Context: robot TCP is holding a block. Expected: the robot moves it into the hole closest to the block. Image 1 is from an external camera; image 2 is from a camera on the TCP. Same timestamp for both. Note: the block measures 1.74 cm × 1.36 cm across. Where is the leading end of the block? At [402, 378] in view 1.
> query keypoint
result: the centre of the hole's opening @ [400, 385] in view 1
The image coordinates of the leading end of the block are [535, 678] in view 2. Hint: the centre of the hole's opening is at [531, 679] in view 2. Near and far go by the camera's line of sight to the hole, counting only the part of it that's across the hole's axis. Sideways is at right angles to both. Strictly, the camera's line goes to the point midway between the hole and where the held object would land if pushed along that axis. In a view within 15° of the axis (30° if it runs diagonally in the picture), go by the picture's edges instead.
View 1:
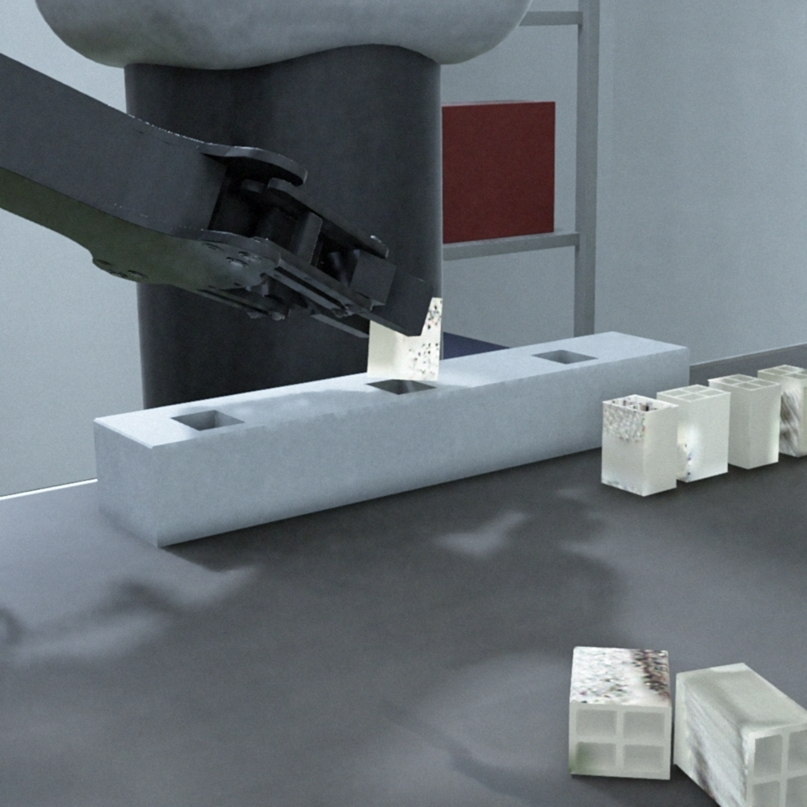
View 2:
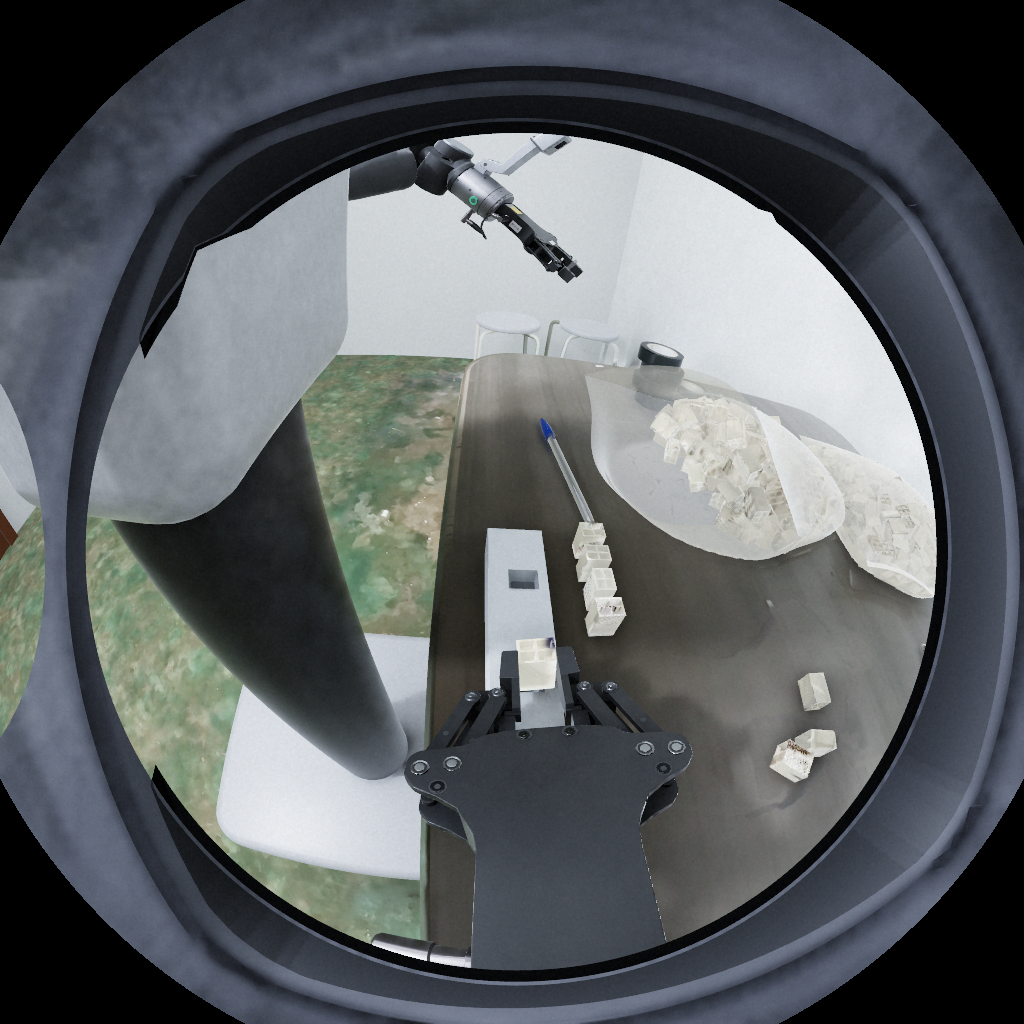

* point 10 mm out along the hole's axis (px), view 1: [399, 352]
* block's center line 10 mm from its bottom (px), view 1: [404, 344]
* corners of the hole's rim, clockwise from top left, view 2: [512, 666], [547, 666], [550, 691], [514, 692]
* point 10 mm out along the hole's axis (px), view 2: [534, 671]
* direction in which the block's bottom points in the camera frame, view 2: [0.02, 0.84, 0.55]
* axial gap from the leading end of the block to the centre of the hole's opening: 2.5 mm
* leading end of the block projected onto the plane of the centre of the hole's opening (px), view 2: [534, 680]
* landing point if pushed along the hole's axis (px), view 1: [402, 387]
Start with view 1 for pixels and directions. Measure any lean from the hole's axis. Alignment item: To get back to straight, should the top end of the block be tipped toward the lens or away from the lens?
The top end should be tipped 12° toward the lens.
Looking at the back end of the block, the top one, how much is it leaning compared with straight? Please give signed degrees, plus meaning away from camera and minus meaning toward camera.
+12°
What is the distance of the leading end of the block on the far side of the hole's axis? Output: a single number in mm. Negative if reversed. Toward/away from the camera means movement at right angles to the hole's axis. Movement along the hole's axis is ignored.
-1.6
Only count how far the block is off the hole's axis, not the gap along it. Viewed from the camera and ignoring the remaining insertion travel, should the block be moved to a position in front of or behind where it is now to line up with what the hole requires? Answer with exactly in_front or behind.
behind
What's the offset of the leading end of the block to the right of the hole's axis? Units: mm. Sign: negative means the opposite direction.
0.6
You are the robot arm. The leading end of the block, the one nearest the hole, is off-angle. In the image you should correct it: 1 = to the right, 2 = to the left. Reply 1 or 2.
1
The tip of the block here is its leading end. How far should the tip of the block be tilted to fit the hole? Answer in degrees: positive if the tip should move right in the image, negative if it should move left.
+4°
